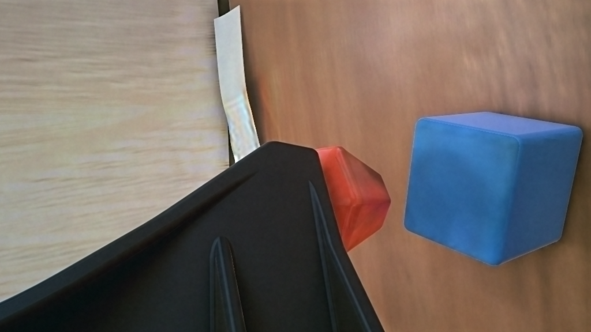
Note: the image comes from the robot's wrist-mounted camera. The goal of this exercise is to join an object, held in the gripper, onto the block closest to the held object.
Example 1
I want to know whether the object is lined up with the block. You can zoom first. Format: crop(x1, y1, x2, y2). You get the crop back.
crop(281, 22, 591, 332)
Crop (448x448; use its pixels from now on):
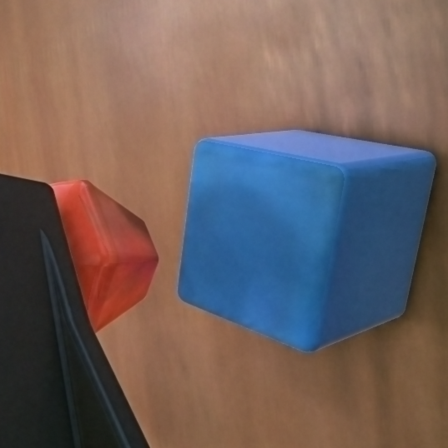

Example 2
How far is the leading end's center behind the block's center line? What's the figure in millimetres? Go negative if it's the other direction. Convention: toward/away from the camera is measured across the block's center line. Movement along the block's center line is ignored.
19

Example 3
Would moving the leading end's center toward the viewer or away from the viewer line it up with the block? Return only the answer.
toward

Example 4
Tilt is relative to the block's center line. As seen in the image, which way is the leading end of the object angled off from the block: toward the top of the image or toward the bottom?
bottom

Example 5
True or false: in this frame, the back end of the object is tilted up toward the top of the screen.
True

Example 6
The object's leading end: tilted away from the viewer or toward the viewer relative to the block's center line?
toward
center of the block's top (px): (248, 241)
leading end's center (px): (132, 259)
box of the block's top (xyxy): [172, 135, 344, 359]
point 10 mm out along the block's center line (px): (209, 250)
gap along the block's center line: 9 mm
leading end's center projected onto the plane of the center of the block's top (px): (164, 252)
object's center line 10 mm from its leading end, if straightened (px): (90, 268)
